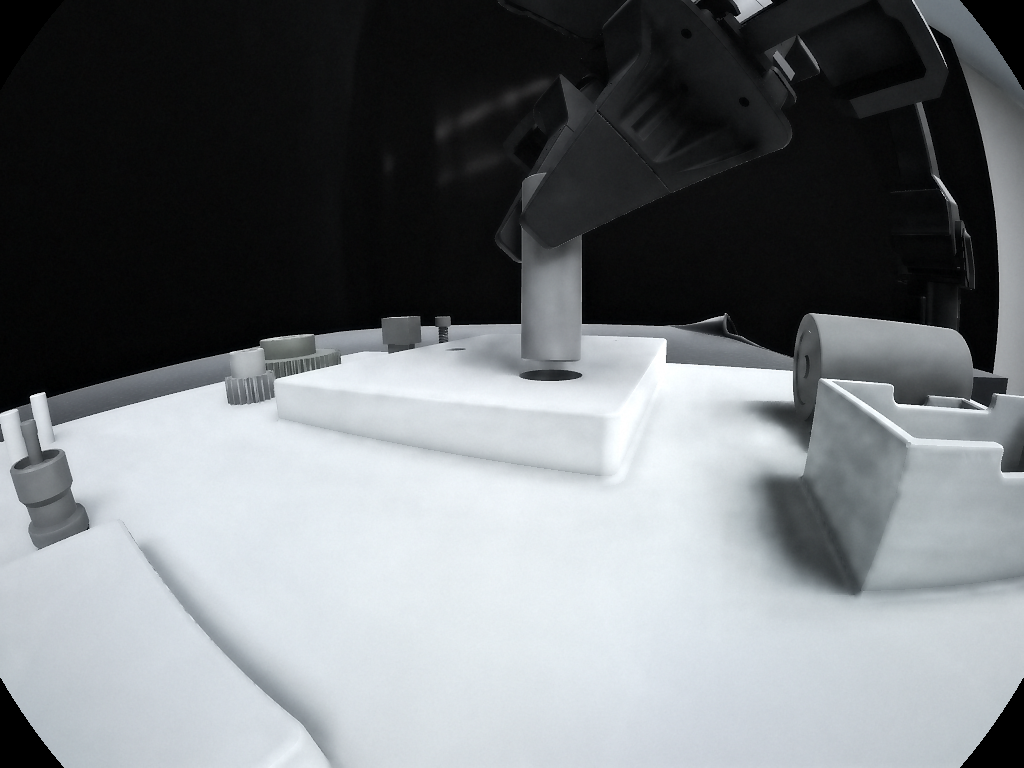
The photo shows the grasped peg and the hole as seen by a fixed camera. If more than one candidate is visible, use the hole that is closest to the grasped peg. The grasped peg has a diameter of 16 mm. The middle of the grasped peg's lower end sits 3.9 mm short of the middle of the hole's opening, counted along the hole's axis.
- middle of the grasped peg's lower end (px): [551, 360]
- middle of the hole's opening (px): [550, 374]
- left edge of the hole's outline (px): [519, 374]
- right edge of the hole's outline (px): [582, 374]
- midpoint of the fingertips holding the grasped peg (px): [524, 246]
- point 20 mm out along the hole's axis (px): [549, 299]
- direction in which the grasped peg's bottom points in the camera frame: [-0.01, 0.99, 0.12]
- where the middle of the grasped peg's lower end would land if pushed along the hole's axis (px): [551, 374]
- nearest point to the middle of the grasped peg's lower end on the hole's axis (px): [550, 360]

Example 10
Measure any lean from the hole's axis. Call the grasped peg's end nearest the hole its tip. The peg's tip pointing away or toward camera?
toward

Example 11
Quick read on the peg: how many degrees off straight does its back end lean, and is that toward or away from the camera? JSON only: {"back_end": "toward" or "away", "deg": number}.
{"back_end": "away", "deg": 5}

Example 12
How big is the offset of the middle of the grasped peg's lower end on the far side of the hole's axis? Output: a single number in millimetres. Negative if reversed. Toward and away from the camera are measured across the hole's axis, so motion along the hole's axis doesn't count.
-0.1
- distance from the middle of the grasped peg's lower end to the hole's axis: 0.2 mm
